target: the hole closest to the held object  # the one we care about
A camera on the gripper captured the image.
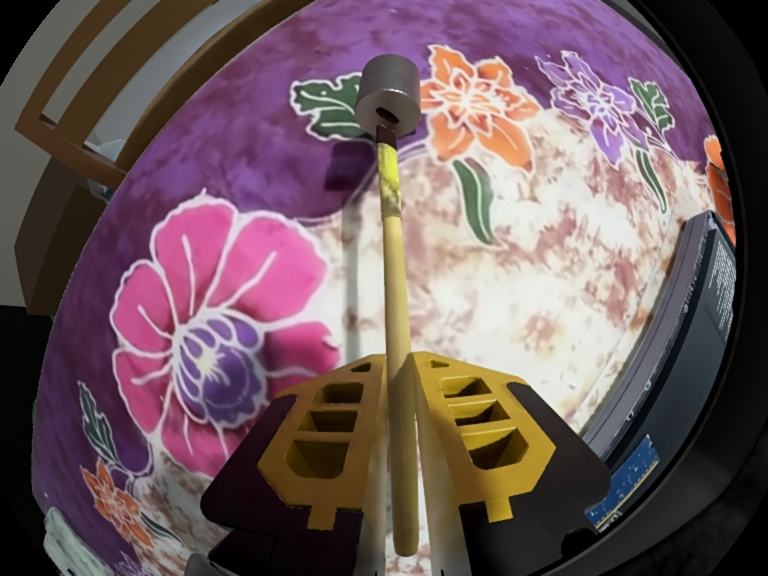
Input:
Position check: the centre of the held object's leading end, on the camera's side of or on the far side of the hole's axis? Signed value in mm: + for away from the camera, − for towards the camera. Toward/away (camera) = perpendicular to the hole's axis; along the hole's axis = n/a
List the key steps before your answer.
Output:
Leading end at (385, 128), hole at (387, 115)
Gap along the axis ≈ 1.6 mm
Pushed straight in, it lands at (386, 126)
Its miss has a component of 10.6 px away from the camera
Scale that way ≈ 1.78 px/mm
Offset = 10.6 / 1.78 = 6.0 mm
=> 6.0
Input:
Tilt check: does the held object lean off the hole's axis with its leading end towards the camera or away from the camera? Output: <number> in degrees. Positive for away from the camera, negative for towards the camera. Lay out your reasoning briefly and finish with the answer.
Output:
Leading end at (385, 128)
50 mm back along its center line: (392, 244)
If it were straight, that would be at (376, 236)
The difference has a component of 8.6 px away from the camera
At about 1.32 px/mm, that's 8.6 / 1.32 = 6.5 mm
Its rear end leans asin(6.5 / 50) = 7° that way, so its leading end points towards the camera
=> -7
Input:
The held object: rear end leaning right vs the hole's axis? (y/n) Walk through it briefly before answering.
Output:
Leading end at (385, 128)
50 mm back along its center line: (392, 244)
If it were straight, that would be at (376, 236)
The difference has a component of 17.1 px right
At about 3.02 px/mm, that's 17.1 / 3.02 = 5.7 mm
Its rear end leans asin(5.7 / 50) = 7° that way, so its leading end points left
=> yes
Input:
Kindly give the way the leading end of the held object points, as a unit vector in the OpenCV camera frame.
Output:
[-0.05, -0.99, 0.16]
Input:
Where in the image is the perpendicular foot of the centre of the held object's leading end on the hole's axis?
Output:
(387, 118)
